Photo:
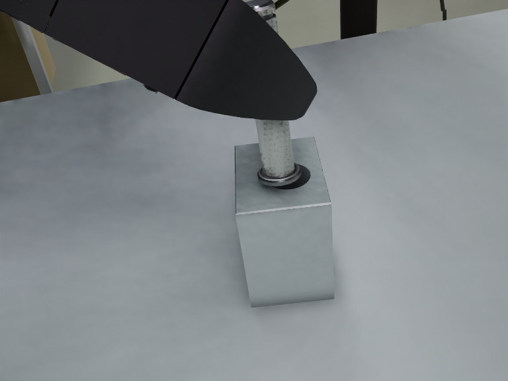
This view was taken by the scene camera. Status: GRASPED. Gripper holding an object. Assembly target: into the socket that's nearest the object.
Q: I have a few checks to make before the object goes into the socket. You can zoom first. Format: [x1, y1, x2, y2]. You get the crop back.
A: [220, 120, 350, 250]
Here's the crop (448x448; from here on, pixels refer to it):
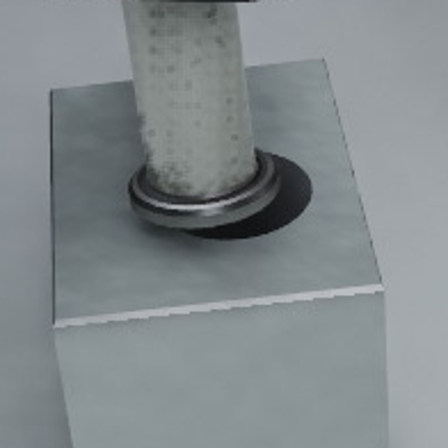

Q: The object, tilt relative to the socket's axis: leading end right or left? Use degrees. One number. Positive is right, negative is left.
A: 2

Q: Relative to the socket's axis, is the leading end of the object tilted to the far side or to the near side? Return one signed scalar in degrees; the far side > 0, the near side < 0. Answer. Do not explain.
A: -6

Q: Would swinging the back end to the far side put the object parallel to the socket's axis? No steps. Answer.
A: No

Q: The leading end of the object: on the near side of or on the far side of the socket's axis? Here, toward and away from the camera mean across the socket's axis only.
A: Near side

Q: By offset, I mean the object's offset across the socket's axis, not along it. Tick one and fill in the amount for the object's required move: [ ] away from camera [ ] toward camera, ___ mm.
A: Away from camera, 2 mm

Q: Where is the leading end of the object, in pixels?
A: (205, 193)

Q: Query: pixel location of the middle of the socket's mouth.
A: (233, 193)

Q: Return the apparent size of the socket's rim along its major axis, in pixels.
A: 157 px

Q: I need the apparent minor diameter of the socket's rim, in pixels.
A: 89 px

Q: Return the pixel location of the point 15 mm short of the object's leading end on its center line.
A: (186, 56)

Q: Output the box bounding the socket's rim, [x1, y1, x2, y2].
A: [155, 149, 311, 240]

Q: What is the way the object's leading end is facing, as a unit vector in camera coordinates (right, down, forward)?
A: [0.14, 0.86, 0.50]

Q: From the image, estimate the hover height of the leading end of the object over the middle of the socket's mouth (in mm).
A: 2 mm

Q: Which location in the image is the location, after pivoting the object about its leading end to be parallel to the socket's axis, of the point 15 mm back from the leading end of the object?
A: (191, 64)

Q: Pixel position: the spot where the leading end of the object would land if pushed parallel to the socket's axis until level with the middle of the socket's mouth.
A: (206, 207)
